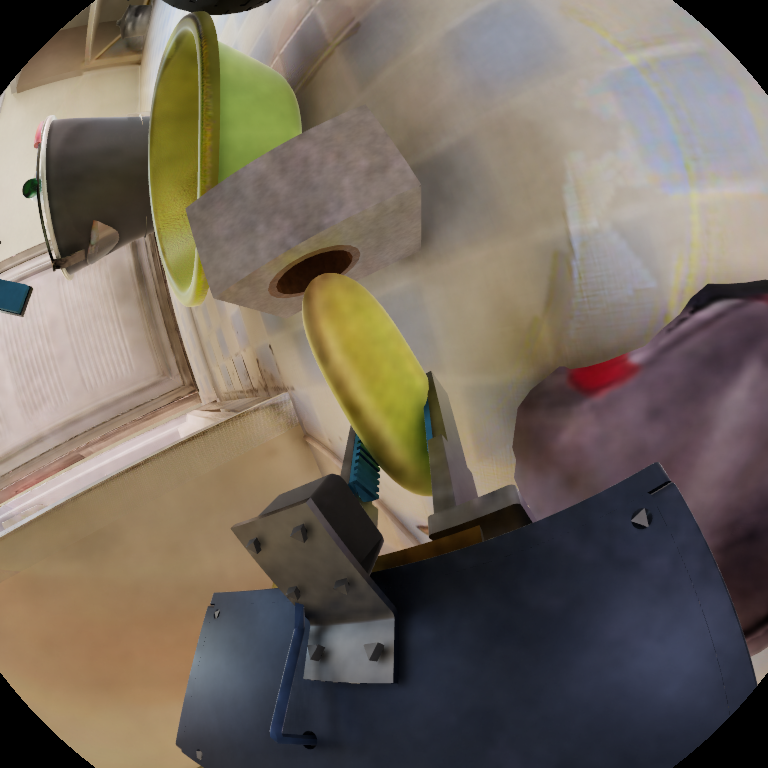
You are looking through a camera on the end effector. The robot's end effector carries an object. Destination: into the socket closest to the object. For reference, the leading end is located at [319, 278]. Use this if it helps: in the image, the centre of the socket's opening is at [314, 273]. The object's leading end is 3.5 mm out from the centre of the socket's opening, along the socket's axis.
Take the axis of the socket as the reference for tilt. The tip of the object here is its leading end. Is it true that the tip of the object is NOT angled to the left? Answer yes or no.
no

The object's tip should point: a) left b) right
b

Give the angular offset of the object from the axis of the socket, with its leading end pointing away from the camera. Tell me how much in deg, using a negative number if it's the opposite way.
5

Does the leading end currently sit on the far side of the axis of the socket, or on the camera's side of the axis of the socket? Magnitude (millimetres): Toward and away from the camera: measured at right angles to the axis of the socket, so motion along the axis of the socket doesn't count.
far side, 1 mm

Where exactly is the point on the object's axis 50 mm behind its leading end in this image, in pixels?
[365, 359]

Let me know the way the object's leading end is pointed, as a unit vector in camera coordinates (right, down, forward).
[-0.49, -0.87, 0.06]

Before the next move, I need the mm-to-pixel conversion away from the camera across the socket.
0.7

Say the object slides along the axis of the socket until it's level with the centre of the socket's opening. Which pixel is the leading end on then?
[316, 273]

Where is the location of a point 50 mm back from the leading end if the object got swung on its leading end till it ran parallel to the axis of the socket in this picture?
[359, 363]

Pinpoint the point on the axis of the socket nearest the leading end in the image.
[317, 279]

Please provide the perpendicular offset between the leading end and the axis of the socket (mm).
1 mm
